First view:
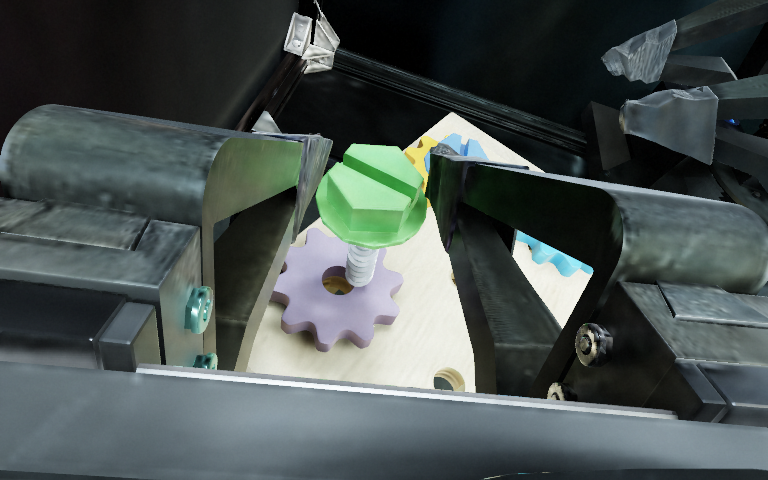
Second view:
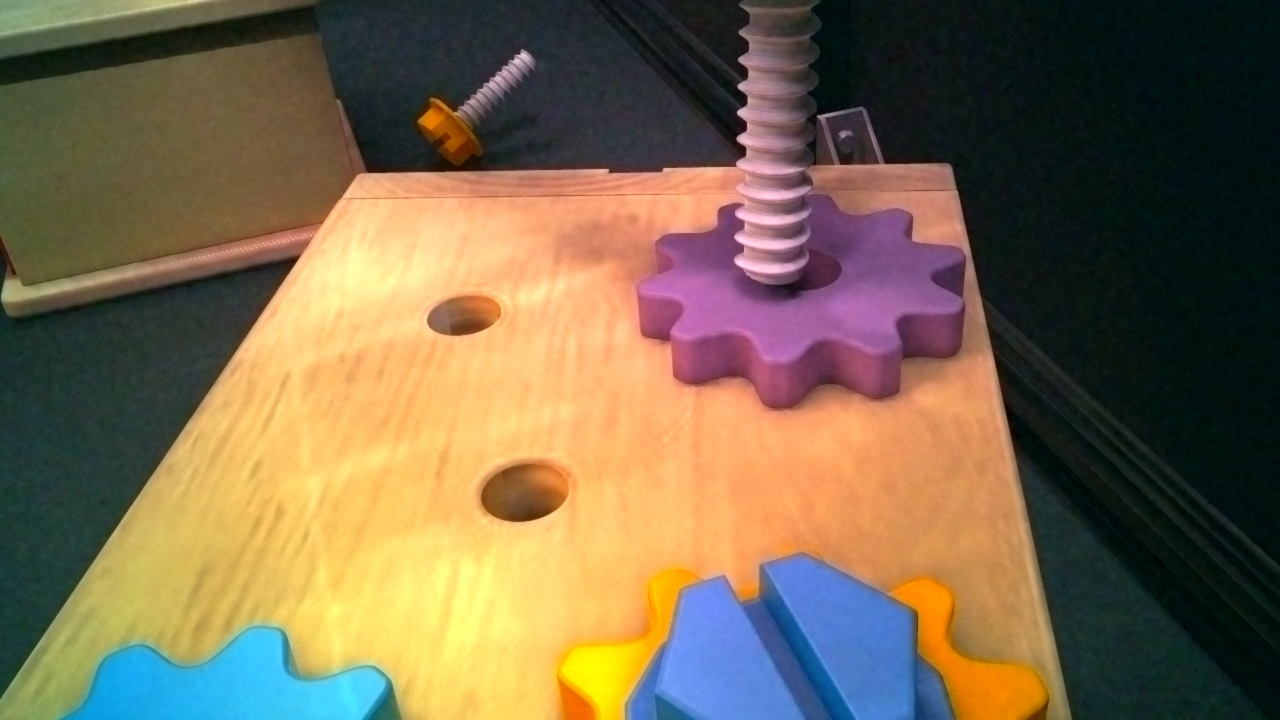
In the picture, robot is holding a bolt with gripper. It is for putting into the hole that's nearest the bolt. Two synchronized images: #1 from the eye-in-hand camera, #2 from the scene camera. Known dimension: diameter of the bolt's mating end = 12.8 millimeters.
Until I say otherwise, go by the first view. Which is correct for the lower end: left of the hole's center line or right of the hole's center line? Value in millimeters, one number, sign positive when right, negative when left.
+7.0

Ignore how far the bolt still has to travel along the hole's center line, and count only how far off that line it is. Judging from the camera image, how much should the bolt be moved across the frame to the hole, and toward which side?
7.0 mm toward the left

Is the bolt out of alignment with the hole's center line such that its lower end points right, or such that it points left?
right

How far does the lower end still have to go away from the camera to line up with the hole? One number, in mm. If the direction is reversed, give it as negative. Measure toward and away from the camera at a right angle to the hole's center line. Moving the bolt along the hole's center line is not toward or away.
-3.2

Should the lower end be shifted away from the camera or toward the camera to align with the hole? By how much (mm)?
toward, 3.2 mm

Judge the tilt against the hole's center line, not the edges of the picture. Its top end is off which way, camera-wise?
Toward the camera.

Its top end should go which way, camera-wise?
Away from the camera.

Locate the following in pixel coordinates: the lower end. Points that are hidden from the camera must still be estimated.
[358, 275]

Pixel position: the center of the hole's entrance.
[338, 279]

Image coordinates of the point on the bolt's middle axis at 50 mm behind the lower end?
[372, 197]

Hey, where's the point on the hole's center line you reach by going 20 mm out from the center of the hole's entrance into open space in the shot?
[346, 252]

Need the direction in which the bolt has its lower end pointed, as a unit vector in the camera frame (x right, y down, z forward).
[-0.13, 0.53, 0.84]

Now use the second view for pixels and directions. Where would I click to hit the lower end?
[768, 271]

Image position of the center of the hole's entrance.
[800, 269]

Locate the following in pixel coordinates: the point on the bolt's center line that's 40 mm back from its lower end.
[777, 17]

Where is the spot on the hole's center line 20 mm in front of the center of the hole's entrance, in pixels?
[800, 157]

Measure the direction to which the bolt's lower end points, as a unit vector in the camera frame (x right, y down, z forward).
[0.02, 0.88, 0.48]

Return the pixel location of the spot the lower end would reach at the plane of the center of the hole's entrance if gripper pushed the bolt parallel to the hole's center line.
[768, 287]

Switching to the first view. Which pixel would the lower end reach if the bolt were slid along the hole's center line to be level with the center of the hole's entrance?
[357, 278]

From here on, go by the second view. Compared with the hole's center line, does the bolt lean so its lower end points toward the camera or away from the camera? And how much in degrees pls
toward, 6°

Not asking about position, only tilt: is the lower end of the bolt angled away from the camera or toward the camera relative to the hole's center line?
toward

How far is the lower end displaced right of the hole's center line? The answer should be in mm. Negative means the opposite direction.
-5.2

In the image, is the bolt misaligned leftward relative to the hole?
Yes
